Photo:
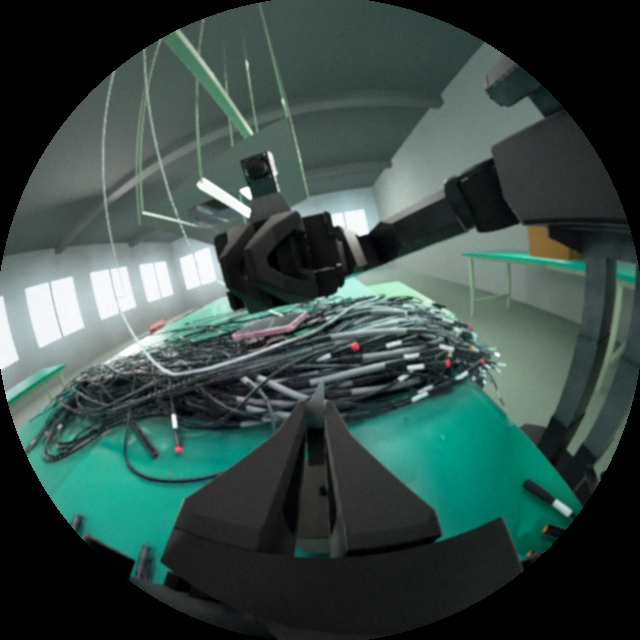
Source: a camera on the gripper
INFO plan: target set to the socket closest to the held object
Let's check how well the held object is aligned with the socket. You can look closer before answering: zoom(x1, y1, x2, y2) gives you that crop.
zoom(270, 430, 380, 540)
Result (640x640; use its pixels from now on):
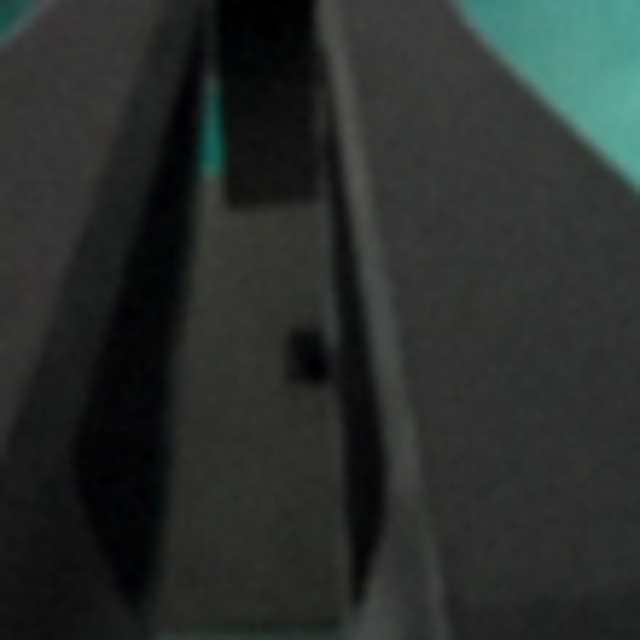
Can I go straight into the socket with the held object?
No. Tilt the held object's tail end 10 degrees to the left and 6 degrees away from the viewer, pivoting on its lower end. Twist it 7 degrees clockwise, as seen from its tail end. Move the held object 2 mm to the right and 7 mm toward the viewer. Then guide it straight in.
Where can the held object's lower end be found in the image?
(273, 197)
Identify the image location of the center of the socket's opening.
(351, 352)
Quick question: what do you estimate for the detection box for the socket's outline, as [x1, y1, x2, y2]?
[284, 316, 419, 387]
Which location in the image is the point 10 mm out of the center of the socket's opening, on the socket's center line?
(335, 308)
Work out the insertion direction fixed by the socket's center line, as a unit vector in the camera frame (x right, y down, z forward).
[0.20, 0.94, 0.27]
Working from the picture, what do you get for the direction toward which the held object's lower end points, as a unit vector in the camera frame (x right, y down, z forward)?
[0.00, 0.95, 0.32]
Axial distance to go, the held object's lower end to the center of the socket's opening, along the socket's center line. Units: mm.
23 mm
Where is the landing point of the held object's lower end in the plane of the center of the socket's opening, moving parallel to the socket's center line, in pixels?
(316, 308)
